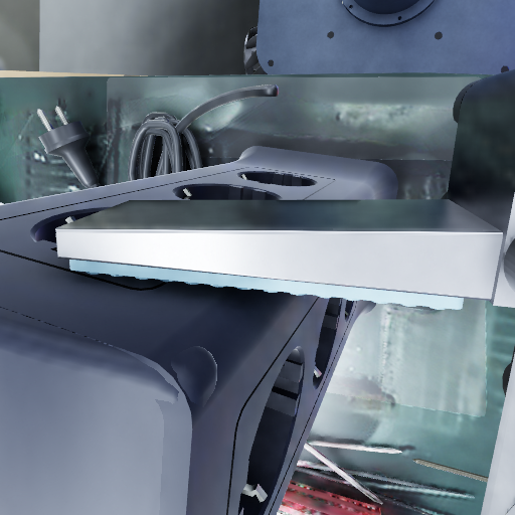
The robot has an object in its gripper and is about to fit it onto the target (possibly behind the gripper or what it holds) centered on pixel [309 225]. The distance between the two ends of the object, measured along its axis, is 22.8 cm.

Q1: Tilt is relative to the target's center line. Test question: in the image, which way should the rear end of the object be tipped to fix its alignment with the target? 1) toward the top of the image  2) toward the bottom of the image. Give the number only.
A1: 1
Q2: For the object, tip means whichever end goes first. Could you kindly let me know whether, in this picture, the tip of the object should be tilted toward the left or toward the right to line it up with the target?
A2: The tip should be tilted toward the left.
